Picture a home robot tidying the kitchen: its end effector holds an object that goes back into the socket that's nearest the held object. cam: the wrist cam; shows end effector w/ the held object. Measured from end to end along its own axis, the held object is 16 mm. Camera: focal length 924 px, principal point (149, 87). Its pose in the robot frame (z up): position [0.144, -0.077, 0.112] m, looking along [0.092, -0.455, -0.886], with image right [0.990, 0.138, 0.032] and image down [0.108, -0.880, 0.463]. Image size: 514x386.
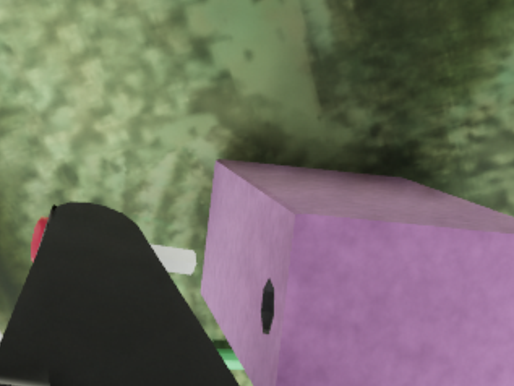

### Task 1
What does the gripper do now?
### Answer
Tilt the object's tail end 2.5° down in the image and 11.6° away from the camera, pivoting on its leading end. Move the object 3 mm down in the image and 2 mm away from the camera. Then slide it straight in.
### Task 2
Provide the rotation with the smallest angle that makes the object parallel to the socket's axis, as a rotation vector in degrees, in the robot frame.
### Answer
[0, -7, 9]
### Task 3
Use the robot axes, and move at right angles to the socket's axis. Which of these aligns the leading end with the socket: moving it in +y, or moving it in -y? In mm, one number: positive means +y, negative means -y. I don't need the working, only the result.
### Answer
-4
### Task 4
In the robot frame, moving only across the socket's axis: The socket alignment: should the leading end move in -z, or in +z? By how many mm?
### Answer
0 mm
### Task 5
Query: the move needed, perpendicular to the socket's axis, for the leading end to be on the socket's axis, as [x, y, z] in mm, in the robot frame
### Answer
[0.0, -4.1, 0.4]
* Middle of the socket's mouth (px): (267, 306)
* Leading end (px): (192, 263)
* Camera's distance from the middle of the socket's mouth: 9.4 cm
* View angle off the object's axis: 69.5°
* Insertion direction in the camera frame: [0.99, 0.11, 0.09]
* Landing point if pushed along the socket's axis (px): (275, 271)
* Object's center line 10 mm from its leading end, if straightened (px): (89, 254)
